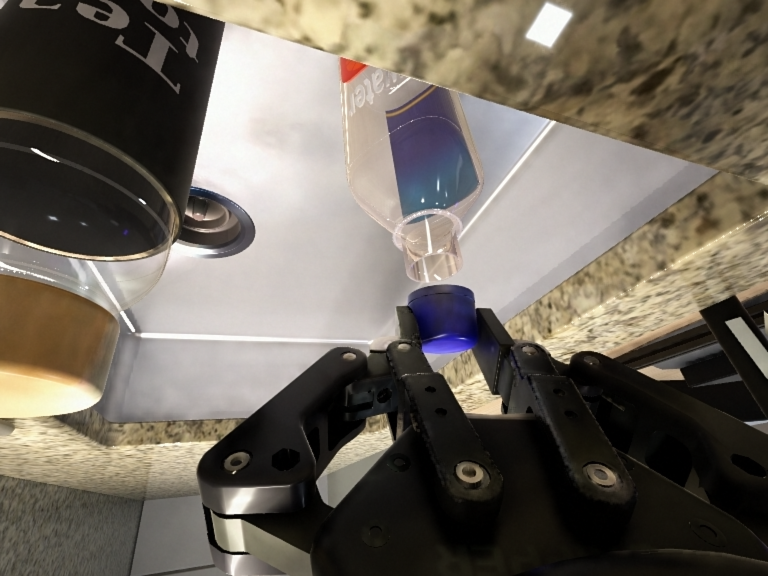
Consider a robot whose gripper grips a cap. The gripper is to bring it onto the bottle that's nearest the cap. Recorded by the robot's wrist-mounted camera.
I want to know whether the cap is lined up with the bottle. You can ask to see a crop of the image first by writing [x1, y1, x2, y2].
[370, 240, 520, 390]
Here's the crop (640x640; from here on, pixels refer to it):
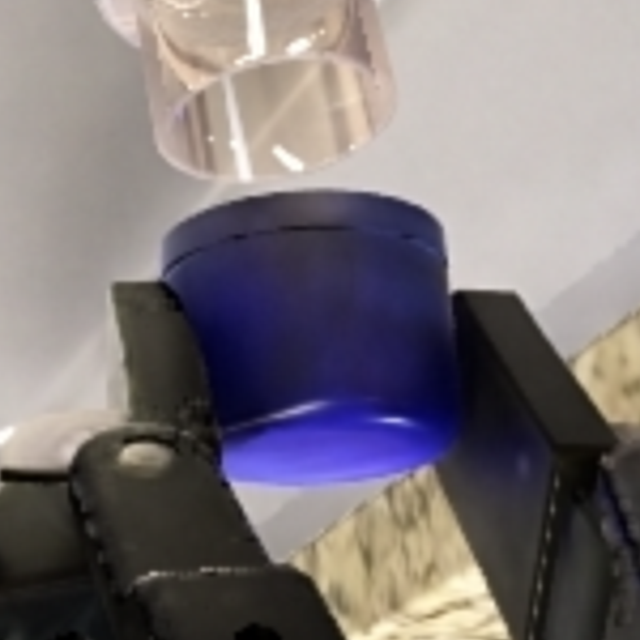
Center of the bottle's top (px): (276, 120)
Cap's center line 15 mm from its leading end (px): (309, 378)
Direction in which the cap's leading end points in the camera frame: [-0.01, -0.92, 0.40]
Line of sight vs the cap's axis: 68.6°
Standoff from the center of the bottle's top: 8.2 mm
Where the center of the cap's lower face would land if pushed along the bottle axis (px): (286, 180)
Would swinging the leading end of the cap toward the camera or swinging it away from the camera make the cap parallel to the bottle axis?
Away
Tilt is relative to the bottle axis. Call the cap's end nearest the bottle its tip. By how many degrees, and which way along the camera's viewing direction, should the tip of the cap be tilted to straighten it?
5.1° away from the camera
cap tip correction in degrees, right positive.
-6.7
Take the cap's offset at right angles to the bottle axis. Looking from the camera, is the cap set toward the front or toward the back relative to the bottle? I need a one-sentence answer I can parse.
It is set toward the back.
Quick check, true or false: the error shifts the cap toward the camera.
False
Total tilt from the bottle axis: 8.4°
